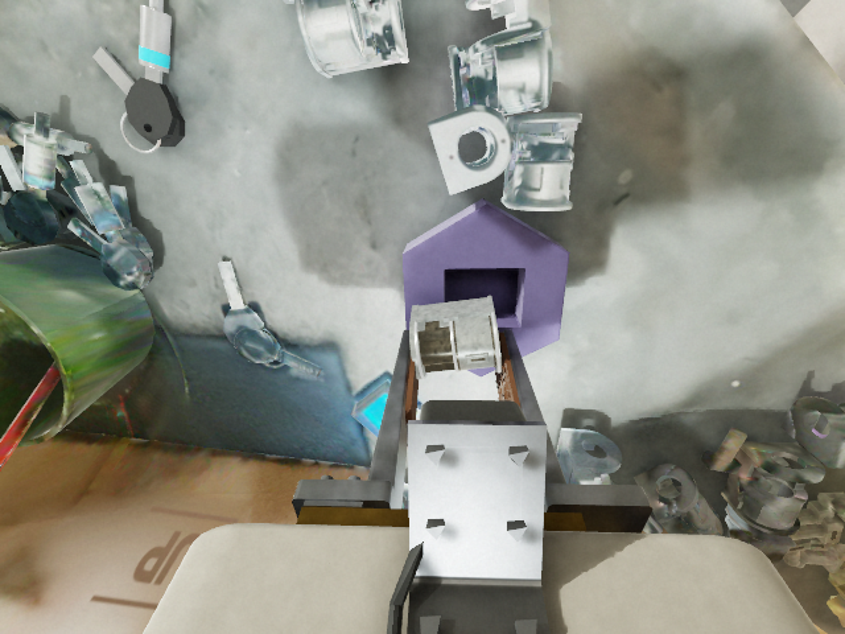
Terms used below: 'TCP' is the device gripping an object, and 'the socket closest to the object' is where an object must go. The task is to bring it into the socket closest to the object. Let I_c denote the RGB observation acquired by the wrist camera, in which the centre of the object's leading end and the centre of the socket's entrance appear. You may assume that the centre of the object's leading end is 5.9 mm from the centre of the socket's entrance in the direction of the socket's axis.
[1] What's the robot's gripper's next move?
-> Tilt the object's back end 9° towards the camera, pivoting on its leading end. Roll it 8° clockwise, as seen from its back end. Shift the object 1.49 cm right and 0.98 cm towards the camera. Then guide it straight in.
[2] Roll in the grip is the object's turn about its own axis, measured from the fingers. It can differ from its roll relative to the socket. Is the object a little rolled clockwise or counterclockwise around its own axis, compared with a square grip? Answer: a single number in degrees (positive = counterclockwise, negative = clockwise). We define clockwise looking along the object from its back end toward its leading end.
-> 8
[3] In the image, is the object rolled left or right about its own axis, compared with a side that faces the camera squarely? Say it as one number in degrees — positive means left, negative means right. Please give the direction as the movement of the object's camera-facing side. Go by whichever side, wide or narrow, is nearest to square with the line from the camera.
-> 5
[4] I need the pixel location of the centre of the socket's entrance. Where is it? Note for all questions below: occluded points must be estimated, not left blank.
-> (483, 298)
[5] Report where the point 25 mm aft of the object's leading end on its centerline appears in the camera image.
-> (456, 358)
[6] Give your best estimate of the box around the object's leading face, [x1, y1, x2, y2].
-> [412, 295, 495, 353]
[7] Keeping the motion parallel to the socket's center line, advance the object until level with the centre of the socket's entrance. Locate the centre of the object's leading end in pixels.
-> (454, 320)
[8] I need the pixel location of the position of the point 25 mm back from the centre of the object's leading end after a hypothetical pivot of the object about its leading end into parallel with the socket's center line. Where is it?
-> (455, 349)
